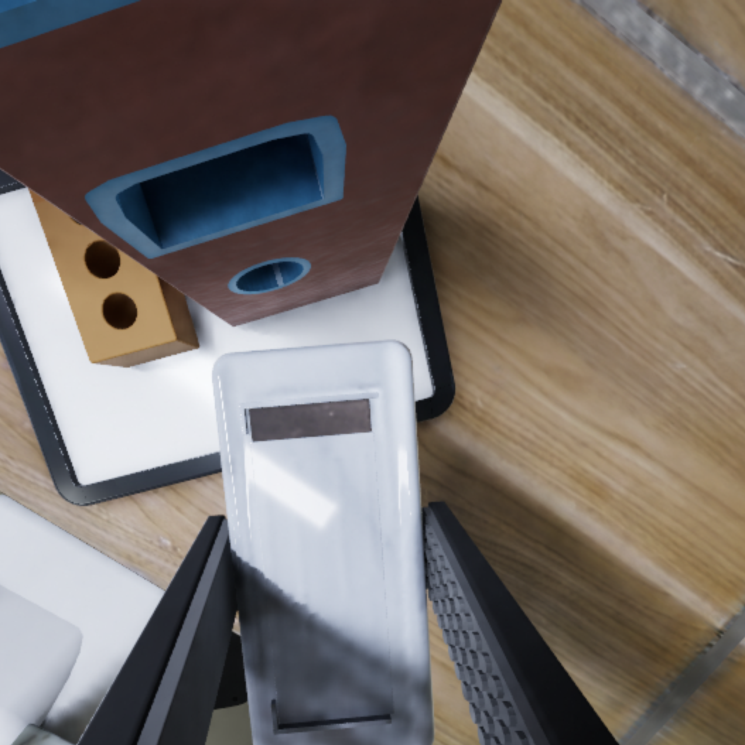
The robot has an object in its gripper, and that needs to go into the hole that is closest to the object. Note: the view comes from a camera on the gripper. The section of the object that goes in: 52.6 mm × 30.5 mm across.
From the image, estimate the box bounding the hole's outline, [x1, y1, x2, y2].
[119, 134, 324, 247]

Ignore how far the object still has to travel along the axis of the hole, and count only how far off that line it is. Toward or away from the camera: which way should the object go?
Away from the camera

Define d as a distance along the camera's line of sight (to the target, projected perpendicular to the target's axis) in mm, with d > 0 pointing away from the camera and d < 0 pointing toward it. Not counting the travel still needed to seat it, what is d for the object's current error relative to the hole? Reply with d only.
-8.1

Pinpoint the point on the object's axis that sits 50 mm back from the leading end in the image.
(327, 527)

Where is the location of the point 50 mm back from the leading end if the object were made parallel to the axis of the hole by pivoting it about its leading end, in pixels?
(359, 518)

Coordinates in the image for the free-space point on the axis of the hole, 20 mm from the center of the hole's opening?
(250, 272)

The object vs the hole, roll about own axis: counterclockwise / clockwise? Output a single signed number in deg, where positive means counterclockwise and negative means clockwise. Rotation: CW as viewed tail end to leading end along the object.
-1

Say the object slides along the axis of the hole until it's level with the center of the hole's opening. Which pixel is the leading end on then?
(259, 169)

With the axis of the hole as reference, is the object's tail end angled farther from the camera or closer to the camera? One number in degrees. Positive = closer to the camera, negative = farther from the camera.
3

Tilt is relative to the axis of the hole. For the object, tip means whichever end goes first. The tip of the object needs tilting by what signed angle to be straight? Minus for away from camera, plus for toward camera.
+3°

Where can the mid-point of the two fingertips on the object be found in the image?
(328, 534)

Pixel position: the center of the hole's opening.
(228, 197)

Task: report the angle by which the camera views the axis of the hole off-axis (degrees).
62°

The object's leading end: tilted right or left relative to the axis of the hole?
right

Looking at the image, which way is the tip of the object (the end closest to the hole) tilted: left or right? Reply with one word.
right
